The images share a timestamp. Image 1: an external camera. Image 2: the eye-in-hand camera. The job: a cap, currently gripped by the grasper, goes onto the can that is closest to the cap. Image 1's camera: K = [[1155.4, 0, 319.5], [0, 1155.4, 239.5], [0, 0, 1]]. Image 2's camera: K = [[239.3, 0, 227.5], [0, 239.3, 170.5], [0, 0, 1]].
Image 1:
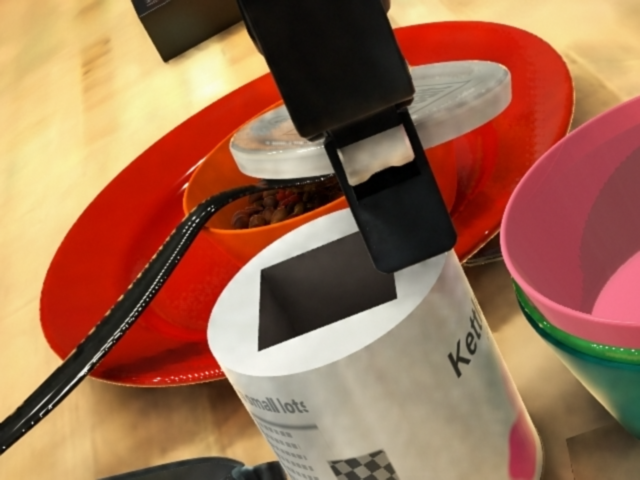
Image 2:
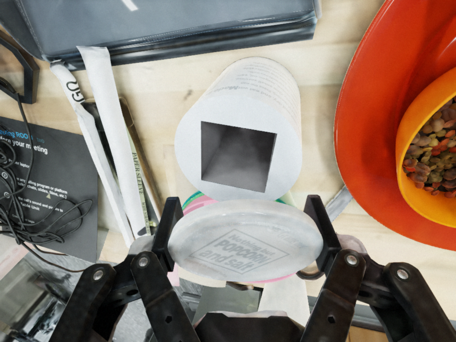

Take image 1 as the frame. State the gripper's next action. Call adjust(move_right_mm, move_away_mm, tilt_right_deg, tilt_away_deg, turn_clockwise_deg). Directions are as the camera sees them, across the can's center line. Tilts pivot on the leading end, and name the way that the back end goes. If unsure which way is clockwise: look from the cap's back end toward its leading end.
adjust(-31.7, -8.5, -12, -12, 0)

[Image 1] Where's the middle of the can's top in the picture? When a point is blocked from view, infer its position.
x=324, y=283

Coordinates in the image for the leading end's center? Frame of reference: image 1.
x=373, y=128

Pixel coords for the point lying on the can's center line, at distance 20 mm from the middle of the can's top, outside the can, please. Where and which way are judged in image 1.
x=294, y=228

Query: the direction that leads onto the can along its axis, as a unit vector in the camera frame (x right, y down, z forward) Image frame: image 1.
[0.41, 0.77, 0.49]

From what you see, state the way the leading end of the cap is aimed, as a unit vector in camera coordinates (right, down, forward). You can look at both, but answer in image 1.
[0.26, 0.92, 0.30]

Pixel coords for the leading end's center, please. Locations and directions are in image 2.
x=243, y=242

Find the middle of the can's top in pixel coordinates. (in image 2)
x=234, y=159

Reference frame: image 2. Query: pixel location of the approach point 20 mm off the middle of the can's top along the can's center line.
x=226, y=180

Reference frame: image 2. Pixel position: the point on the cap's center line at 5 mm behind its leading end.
x=244, y=251

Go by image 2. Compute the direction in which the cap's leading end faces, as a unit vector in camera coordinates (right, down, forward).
[0.00, -0.73, 0.69]

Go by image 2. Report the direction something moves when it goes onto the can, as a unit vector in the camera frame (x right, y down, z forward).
[0.23, -0.58, 0.78]

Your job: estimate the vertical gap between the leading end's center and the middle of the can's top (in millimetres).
31.8 mm

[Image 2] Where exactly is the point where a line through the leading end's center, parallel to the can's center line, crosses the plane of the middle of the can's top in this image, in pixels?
x=252, y=201

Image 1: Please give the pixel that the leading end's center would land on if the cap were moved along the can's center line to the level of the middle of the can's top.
x=416, y=218

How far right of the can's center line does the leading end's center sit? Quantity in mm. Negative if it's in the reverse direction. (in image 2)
+17.6
